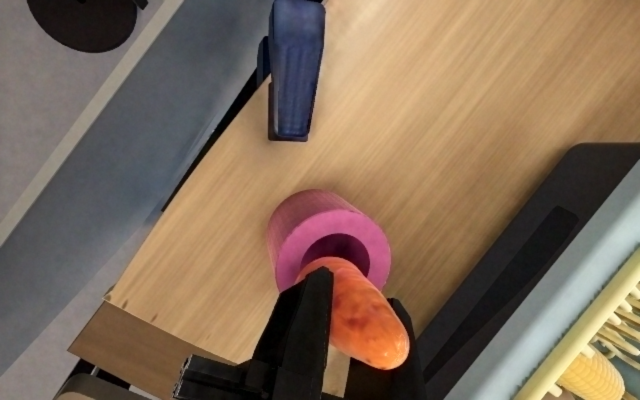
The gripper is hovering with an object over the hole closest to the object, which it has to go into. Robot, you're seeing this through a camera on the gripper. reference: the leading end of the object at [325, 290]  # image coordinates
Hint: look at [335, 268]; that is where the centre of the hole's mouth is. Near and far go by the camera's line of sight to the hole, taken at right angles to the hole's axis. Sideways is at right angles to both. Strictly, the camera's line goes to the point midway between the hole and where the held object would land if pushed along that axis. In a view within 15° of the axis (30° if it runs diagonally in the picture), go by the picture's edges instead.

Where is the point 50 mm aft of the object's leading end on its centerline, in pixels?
[383, 341]
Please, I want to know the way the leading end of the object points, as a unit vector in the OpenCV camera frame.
[-0.35, -0.06, 0.94]
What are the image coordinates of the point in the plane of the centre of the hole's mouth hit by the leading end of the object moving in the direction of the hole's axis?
[318, 278]
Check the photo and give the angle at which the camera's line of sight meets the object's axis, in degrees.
28 degrees
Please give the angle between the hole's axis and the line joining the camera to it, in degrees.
30 degrees
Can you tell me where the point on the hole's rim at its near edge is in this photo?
[318, 239]
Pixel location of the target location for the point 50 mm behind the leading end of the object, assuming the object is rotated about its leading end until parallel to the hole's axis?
[365, 367]
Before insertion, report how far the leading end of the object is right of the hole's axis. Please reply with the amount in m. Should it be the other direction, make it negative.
-0.010
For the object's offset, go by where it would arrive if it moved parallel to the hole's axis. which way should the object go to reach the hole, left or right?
right
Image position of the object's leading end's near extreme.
[307, 262]
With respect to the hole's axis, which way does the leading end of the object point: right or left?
left
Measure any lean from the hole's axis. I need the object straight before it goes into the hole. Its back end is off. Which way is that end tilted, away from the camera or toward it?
Toward the camera.
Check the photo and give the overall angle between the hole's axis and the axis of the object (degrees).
11 degrees
